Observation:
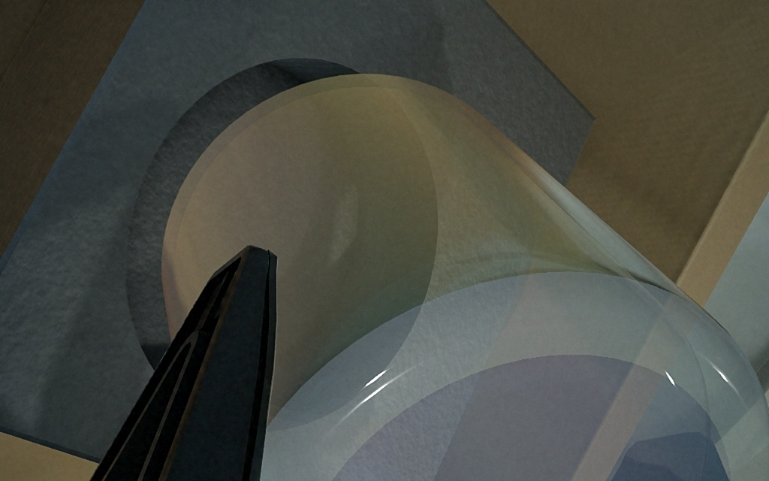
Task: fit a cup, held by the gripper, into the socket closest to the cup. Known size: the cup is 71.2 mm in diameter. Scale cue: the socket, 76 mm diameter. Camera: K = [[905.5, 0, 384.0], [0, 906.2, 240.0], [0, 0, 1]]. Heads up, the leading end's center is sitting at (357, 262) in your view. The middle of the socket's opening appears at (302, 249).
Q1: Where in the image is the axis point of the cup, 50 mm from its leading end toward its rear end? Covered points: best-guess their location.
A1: (438, 408)
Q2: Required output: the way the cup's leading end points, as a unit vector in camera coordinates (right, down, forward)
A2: [-0.25, -0.38, 0.89]
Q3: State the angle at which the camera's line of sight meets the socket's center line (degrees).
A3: 37°
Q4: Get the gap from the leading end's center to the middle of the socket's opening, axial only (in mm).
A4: 18 mm
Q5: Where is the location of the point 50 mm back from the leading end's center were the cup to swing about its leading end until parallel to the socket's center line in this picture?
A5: (571, 325)
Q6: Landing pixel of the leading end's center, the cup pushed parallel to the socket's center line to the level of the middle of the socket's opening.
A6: (300, 245)
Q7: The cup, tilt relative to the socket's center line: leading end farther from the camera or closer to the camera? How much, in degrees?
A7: Farther, 20°
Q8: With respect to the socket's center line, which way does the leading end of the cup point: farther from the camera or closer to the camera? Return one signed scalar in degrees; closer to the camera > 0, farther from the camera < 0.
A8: -20
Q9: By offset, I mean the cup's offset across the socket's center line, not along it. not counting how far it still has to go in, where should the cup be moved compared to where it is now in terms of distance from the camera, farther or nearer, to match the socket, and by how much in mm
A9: farther, 1 mm
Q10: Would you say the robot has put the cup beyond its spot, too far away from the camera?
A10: No
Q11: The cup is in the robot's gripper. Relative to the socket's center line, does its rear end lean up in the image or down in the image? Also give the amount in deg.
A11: Down, 19°
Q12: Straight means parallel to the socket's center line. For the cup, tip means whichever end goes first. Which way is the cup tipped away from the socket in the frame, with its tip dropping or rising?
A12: rising
